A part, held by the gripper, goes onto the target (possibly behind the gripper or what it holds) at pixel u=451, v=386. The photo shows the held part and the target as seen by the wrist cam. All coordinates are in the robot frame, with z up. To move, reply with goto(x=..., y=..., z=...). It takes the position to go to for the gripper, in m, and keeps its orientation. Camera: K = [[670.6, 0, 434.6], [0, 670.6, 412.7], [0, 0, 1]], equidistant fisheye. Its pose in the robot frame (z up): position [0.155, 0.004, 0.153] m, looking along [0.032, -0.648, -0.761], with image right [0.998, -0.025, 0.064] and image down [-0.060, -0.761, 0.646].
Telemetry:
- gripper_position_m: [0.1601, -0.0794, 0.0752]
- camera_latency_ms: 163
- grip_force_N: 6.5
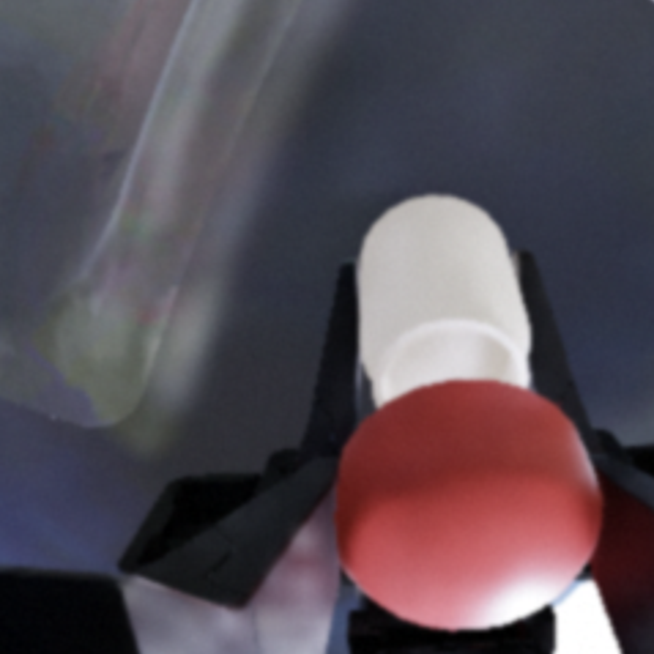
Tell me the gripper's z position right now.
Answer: 0.0752 m
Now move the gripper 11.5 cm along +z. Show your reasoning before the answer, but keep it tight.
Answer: Now at [0.1601, -0.0794, 0.0752]
Move by [0.0000, 0.0000, 0.1150]
x: 0.1601 + 0.0000 = 0.1601
y: -0.0794 + 0.0000 = -0.0794
z: 0.0752 + 0.1150 = 0.1902
Answer: goto(x=0.1601, y=-0.0794, z=0.1902)
